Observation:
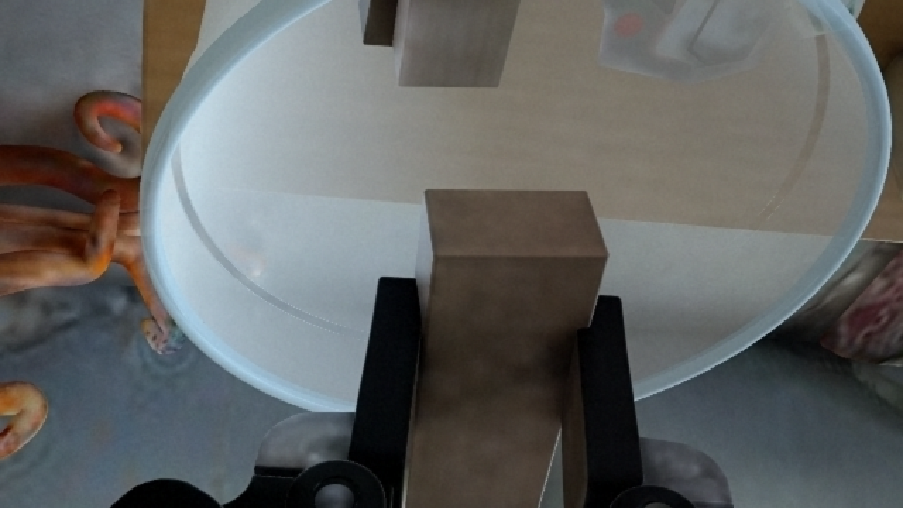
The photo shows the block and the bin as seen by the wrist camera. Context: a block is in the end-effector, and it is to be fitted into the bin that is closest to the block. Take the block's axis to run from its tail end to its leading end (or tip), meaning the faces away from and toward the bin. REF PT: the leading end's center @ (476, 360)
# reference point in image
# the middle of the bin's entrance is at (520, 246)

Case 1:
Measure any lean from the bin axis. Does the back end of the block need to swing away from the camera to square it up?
Yes
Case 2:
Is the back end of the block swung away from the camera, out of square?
No
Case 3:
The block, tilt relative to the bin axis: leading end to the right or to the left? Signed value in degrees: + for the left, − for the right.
1.4
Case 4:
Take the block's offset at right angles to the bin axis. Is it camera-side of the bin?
No.
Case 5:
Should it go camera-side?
Yes.
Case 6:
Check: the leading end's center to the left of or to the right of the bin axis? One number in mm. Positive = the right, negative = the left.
-10
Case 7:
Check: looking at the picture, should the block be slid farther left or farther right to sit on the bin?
Farther right
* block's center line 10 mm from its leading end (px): (484, 405)
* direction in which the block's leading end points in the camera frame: [-0.12, -0.67, 0.73]
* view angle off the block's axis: 49.0°
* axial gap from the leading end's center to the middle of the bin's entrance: 6 mm
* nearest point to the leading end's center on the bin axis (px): (526, 277)
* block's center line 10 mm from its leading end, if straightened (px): (483, 411)
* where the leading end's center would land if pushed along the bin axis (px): (471, 330)
